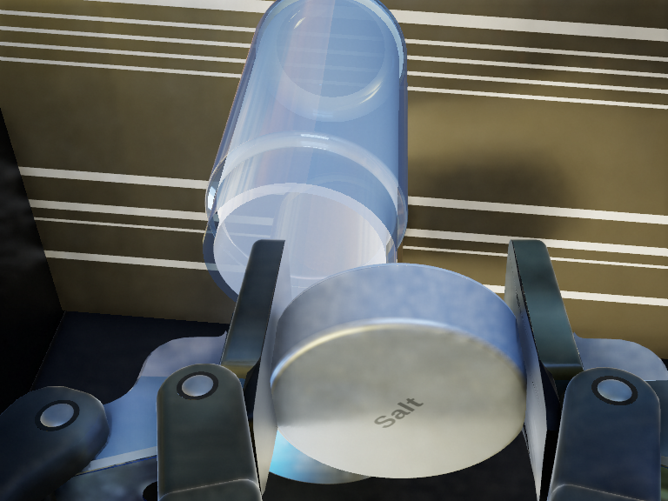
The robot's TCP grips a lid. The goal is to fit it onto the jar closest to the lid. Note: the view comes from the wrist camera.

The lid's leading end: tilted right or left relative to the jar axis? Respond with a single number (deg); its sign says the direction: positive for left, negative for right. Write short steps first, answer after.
Leading end at [396, 350]
10 mm back along its center line: [396, 396]
If it were straight, that would be at [395, 396]
The difference has a component of 1.0 px right
At about 5.92 px/mm, that's 1.0 / 5.92 = 0.2 mm
Its rear end leans asin(0.2 / 10) = 1° that way, so its leading end points left
Final answer: 1
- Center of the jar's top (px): [304, 222]
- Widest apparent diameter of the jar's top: 197 px
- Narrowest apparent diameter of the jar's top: 148 px
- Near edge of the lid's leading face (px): [410, 261]
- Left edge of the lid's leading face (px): [272, 341]
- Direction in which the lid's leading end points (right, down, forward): [0.05, -0.68, 0.73]
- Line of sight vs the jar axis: 41°
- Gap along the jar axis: 32.8 mm
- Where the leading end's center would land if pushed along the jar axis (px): [397, 229]
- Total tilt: 1°
